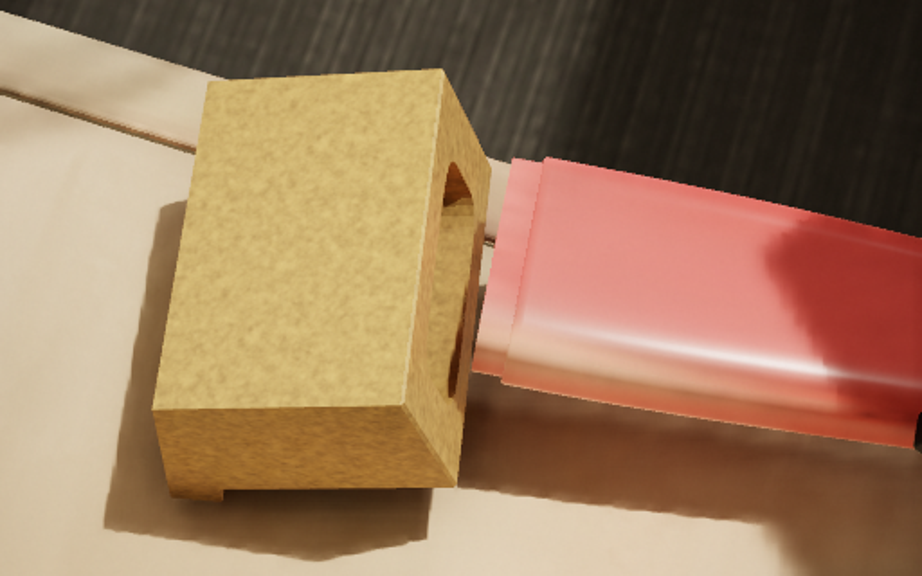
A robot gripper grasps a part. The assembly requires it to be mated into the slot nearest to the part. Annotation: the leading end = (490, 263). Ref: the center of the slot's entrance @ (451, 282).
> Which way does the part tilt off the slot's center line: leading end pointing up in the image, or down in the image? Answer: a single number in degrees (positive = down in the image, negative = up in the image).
-13

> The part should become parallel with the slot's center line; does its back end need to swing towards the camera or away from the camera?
Towards

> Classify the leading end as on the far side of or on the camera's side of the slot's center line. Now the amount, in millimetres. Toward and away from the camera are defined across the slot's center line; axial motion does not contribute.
1.5 mm to the far side

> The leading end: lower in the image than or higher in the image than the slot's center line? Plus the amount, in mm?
3.5 mm higher

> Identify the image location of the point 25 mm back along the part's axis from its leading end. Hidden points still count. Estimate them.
(618, 287)

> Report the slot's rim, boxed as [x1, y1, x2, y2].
[427, 163, 473, 404]

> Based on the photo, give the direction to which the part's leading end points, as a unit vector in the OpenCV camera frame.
[-0.98, -0.19, 0.00]

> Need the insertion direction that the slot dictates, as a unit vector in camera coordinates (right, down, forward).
[-0.96, 0.03, 0.27]

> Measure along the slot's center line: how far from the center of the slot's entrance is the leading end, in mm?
7.6 mm

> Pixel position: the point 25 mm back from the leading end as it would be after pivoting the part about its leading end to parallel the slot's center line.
(617, 259)
